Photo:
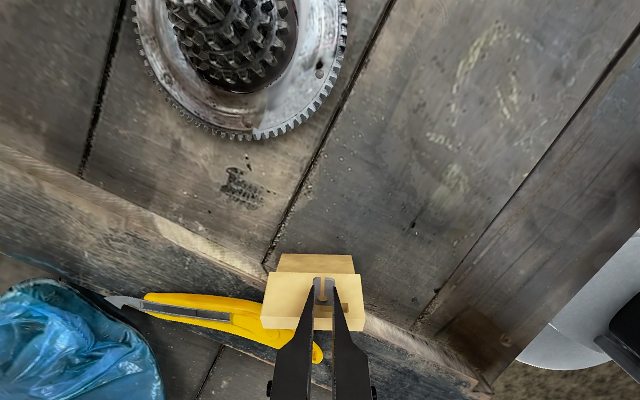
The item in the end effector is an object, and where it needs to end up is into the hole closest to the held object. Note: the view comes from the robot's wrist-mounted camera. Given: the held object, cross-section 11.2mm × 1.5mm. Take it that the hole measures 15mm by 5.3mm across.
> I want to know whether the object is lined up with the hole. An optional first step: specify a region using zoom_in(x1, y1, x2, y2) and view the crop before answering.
zoom_in(260, 250, 360, 350)
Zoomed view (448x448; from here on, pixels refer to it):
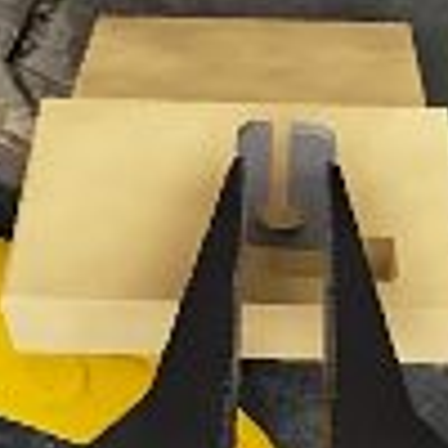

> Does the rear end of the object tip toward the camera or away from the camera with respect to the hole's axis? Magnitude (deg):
away, 11 degrees

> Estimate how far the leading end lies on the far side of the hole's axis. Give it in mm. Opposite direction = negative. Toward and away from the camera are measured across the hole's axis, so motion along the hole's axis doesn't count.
+0.3

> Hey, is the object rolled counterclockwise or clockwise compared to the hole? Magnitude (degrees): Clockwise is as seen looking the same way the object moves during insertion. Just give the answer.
clockwise, 4 degrees

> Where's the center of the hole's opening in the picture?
x=332, y=256

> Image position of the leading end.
x=285, y=244

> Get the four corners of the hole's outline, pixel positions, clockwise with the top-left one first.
x=269, y=233, x=395, y=236, x=398, y=280, x=268, y=277

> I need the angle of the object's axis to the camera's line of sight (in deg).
39 degrees

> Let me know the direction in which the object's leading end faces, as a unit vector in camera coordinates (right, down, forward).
[0.00, 0.88, 0.48]

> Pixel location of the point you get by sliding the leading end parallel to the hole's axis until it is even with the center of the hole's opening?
x=284, y=249

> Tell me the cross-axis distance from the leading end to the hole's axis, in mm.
5.7 mm
